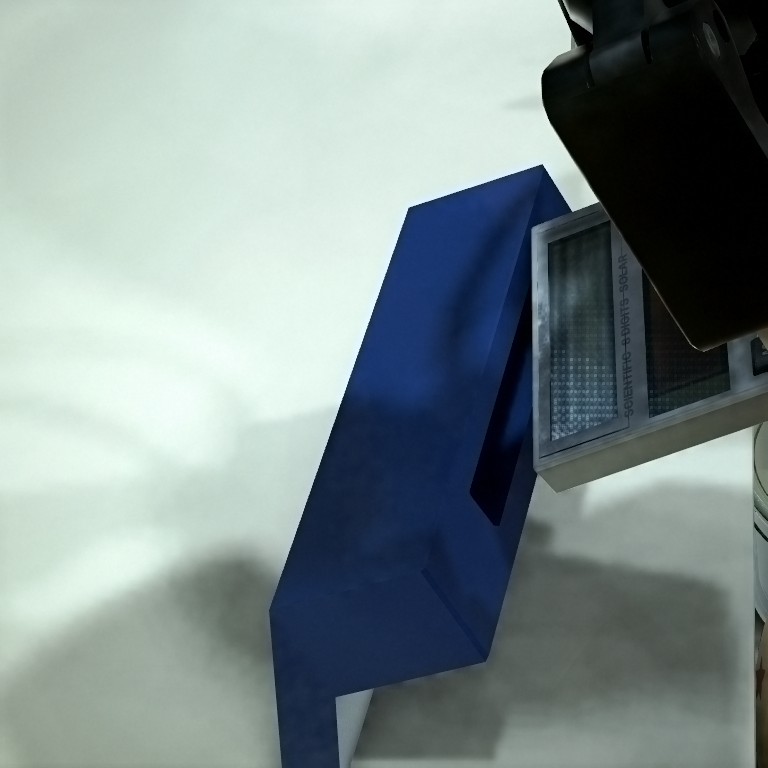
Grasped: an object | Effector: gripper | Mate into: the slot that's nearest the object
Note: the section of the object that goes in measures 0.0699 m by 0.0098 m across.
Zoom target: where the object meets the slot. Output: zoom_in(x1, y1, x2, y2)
zoom_in(308, 140, 768, 600)
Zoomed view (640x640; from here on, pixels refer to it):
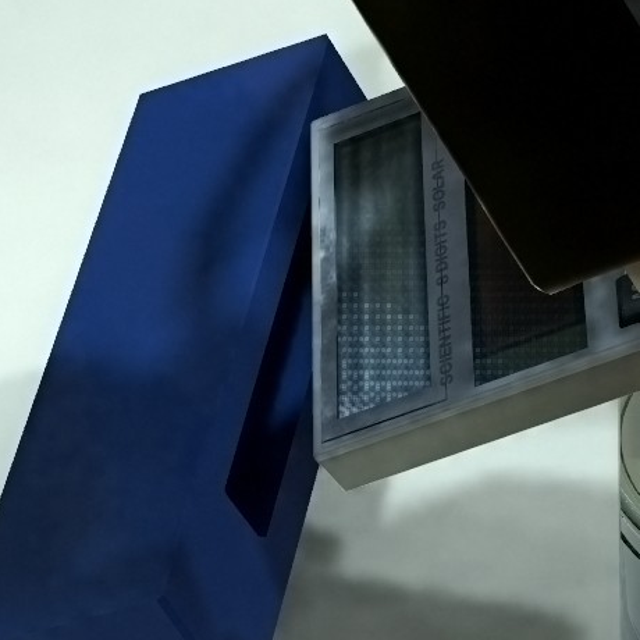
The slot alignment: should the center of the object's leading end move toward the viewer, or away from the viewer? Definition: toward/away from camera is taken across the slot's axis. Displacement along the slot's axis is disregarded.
toward
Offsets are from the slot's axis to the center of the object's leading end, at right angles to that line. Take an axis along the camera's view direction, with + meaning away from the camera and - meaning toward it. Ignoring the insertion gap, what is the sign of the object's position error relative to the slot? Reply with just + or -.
+
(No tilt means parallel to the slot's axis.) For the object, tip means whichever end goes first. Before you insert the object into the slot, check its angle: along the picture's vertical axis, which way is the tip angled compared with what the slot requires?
Down
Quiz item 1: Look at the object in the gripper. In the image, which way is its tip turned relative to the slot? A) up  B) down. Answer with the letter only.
B
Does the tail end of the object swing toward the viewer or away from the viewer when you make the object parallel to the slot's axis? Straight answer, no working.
toward
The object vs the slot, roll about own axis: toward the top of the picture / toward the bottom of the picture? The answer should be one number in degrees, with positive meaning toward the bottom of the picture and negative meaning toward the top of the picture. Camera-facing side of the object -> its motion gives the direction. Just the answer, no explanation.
6
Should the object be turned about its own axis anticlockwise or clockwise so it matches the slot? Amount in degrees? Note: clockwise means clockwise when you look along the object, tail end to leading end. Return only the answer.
clockwise, 6°
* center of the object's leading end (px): (324,303)
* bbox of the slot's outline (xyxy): [224, 157, 355, 547]
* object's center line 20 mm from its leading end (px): (454,256)
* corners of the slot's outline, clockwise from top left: (320,157), (355,212), (263,547), (224,491)
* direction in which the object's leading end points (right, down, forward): [-0.88, 0.33, 0.34]
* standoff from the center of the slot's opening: 5 mm
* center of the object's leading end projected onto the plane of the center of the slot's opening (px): (291,313)
